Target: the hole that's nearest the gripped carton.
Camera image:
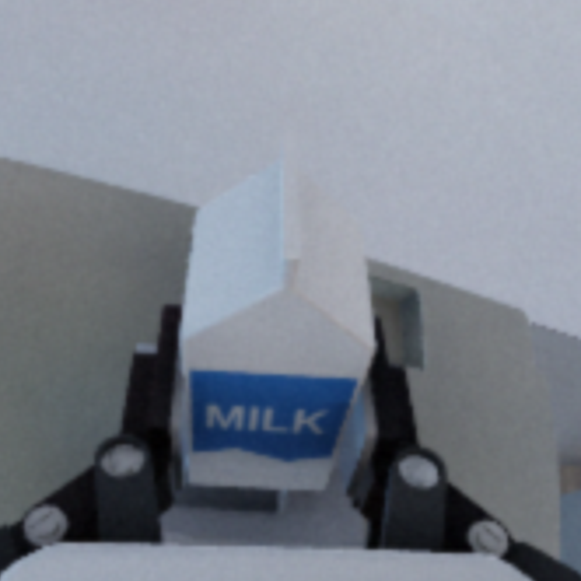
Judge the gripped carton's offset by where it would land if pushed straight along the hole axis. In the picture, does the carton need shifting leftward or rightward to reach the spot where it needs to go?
It needs shifting leftward.
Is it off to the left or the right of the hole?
right
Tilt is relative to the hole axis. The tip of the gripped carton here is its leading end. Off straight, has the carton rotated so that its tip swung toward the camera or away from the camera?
Toward the camera
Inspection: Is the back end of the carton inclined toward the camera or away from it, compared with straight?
The back end is inclined 5° away from the camera.
